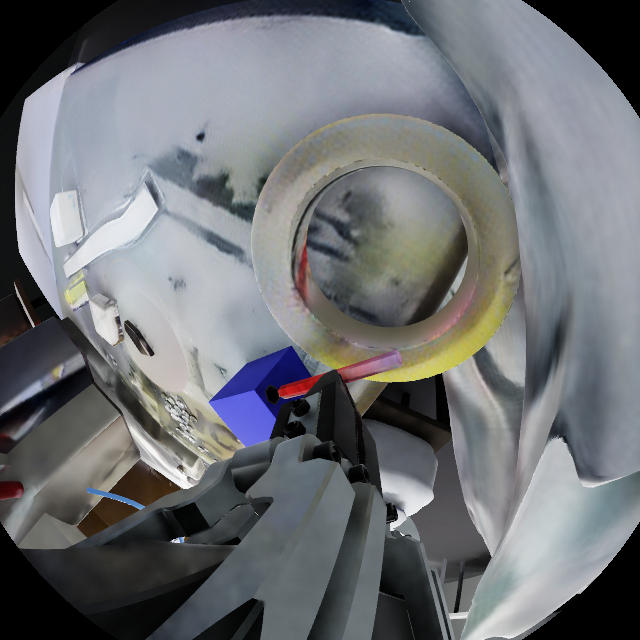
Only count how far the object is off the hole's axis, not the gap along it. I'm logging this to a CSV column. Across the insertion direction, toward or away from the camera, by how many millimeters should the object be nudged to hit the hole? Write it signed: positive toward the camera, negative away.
2.4
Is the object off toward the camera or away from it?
away
